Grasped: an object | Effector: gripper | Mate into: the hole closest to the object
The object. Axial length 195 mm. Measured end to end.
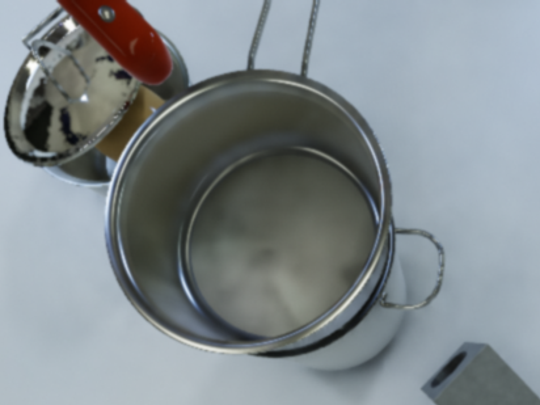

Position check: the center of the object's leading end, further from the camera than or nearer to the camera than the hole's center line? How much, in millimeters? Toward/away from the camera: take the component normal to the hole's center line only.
Hard to tell from this view: probably between 0 mm and 10 mm further. A closer look or another angle would help.
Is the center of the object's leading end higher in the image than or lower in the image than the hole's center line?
higher
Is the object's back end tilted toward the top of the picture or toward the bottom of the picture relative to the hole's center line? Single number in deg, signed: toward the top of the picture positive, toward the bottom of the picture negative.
0
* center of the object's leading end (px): (163, 74)
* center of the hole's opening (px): (448, 369)
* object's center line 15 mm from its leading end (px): (127, 37)
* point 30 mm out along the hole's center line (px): (400, 322)
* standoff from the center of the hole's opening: 153 mm
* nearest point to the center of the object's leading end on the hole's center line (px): (151, 76)
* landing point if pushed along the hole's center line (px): (452, 362)
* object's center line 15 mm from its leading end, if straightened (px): (126, 37)
